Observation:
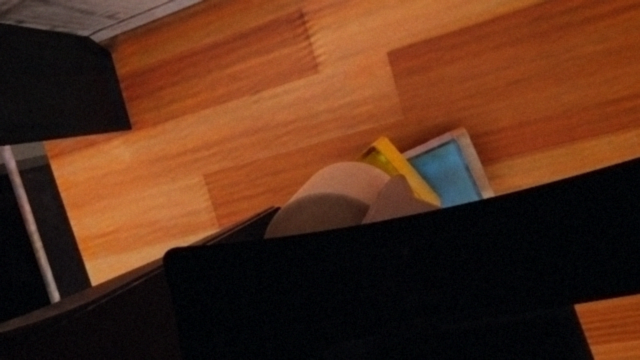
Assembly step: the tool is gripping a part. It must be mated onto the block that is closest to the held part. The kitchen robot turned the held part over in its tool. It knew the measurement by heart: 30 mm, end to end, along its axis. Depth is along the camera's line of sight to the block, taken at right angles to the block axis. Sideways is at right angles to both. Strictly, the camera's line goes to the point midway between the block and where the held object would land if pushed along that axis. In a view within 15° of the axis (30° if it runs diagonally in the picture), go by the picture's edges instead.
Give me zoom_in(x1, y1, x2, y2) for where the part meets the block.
zoom_in(220, 100, 470, 350)
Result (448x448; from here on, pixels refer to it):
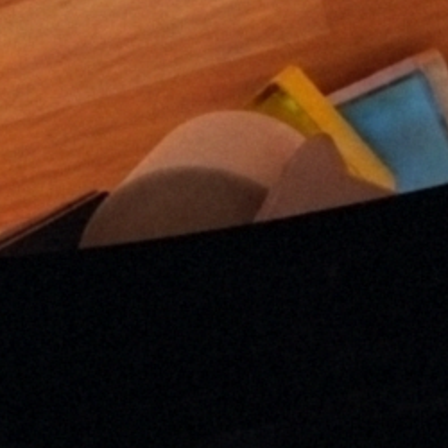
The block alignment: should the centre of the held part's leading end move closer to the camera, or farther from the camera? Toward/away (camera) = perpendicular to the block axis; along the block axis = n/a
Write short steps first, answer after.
Leading end at x=237, y=208, block at x=264, y=208
Gap along the axis ≈ 13.4 mm
Pushed straight on, it lands at x=251, y=187
Its miss has a component of 11.7 px closer to the camera
Scale that way ≈ 6.05 px/mm
Offset = 11.7 / 6.05 = 1.9 mm
So: farther
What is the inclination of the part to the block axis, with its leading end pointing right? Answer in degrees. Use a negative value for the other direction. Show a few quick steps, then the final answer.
Leading end at x=237, y=208
10 mm back along its center line: x=226, y=231
If it were straight, that would be at x=224, y=226
The difference has a component of 3.6 px right
At about 7.58 px/mm, that's 3.6 / 7.58 = 0.5 mm
Its back end leans asin(0.5 / 10) = 3° that way, so its leading end points left
So: -3
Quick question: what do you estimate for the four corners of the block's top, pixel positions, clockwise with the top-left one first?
x=138, y=197, x=274, y=77, x=400, y=220, x=256, y=332
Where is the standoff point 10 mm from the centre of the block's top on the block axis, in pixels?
x=255, y=225
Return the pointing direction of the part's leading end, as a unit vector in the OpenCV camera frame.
[0.22, -0.24, 0.95]
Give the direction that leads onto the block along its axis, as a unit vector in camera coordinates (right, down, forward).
[0.23, -0.18, 0.96]
